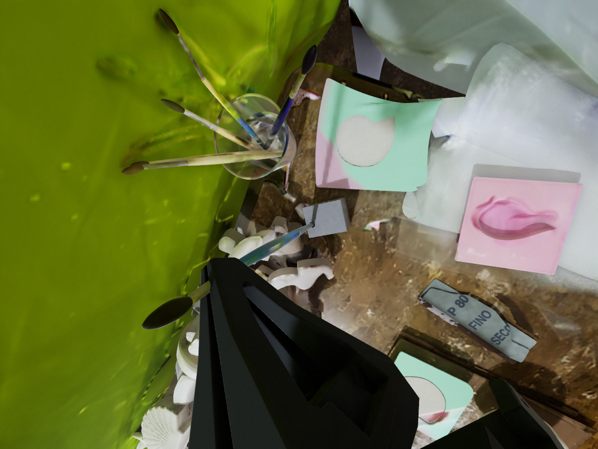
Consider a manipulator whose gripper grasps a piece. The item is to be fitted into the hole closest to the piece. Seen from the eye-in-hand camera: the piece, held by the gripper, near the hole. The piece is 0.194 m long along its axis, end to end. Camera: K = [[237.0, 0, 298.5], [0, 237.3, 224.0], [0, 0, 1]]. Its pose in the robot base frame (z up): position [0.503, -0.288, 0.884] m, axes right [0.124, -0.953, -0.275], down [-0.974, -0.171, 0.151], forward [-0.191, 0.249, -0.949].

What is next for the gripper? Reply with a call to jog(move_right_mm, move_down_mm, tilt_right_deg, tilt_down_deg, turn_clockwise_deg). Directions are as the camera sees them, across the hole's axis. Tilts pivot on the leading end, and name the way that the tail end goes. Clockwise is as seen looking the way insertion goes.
jog(-0.4, 0.5, 0, 1, 0)

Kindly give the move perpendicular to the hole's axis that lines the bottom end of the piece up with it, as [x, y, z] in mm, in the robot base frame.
[-0.5, 0.3, 0.0]

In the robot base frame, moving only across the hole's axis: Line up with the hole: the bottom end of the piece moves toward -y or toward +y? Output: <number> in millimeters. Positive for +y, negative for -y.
+0.3

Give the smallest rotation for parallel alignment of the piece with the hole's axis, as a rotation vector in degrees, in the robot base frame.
[0, -1, 0]
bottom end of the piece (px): (312, 224)
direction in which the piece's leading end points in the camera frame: [0.27, -0.13, 0.95]
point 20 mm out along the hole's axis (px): (307, 227)
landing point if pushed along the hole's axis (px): (312, 224)
